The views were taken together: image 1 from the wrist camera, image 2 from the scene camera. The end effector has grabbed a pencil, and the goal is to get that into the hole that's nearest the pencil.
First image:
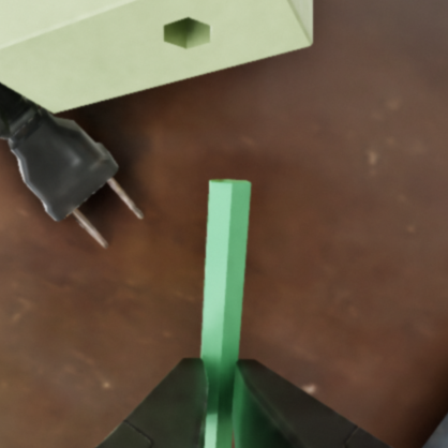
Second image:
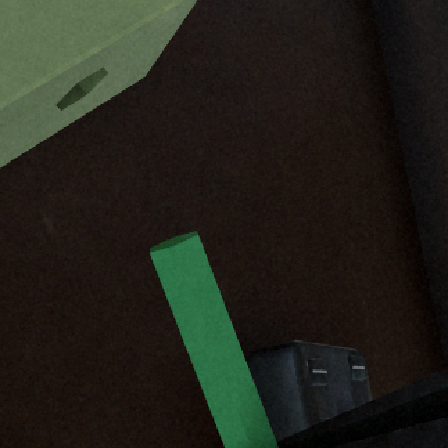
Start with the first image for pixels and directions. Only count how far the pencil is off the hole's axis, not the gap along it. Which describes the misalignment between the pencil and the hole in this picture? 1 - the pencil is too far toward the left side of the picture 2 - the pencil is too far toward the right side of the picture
2

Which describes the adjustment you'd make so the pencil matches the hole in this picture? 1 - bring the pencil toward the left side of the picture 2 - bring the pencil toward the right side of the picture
1

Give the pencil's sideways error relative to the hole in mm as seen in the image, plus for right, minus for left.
+7 mm

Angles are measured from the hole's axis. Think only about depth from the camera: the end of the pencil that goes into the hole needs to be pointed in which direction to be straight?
Away from the camera

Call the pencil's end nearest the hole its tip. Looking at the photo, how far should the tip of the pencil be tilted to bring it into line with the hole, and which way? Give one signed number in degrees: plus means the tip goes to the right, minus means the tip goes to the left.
-2°

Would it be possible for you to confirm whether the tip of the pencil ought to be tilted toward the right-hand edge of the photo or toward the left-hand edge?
It ought to be tilted toward the left-hand edge.

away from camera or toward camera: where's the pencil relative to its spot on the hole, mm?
away from camera, 10 mm

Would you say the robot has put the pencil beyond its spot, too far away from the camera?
Yes
